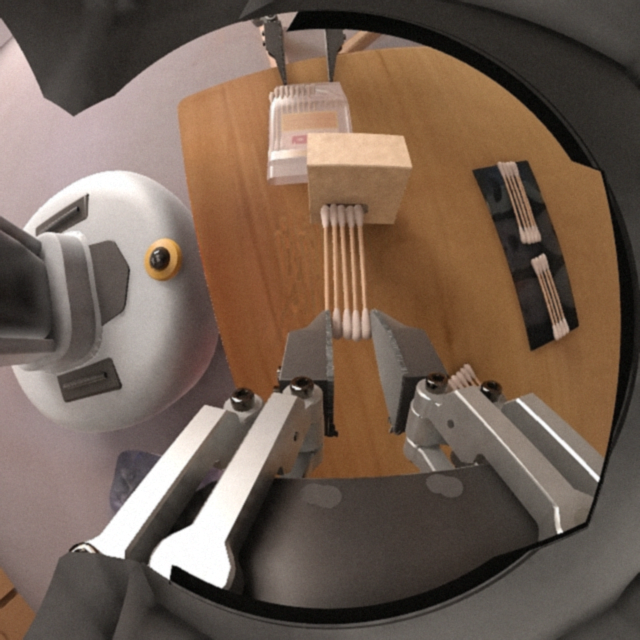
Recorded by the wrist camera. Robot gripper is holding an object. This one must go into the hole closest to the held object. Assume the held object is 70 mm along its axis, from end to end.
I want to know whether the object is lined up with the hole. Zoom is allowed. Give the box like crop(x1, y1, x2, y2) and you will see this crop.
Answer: crop(250, 140, 470, 360)
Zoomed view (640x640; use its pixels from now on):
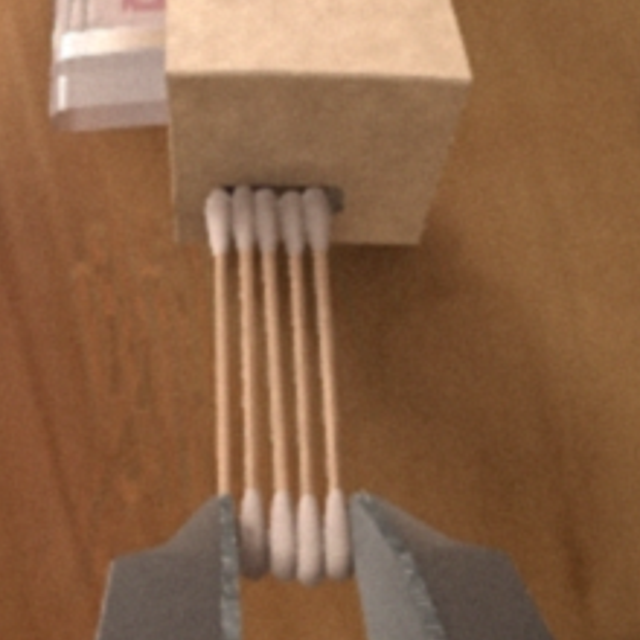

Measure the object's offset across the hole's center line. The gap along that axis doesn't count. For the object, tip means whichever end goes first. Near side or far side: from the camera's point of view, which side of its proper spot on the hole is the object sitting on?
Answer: Near side

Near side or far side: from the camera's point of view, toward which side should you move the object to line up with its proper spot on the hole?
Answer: Far side

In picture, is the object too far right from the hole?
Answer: No

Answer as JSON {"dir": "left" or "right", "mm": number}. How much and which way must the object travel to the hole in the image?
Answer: {"dir": "right", "mm": 2}

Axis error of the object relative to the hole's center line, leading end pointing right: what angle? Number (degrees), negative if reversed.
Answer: 0.6

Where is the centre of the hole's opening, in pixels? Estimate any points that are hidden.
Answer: [280, 201]

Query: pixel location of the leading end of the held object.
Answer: [268, 189]

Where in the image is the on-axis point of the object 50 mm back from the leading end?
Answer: [280, 456]

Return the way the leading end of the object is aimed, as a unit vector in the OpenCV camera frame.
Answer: [-0.01, -0.96, 0.30]

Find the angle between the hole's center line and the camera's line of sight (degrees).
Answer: 51.7°

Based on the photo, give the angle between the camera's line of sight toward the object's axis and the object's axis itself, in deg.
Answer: 51.8°

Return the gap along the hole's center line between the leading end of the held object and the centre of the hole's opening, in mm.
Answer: 1 mm

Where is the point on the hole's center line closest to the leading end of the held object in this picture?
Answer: [280, 206]

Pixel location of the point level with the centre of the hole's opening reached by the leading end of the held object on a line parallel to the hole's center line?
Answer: [268, 185]
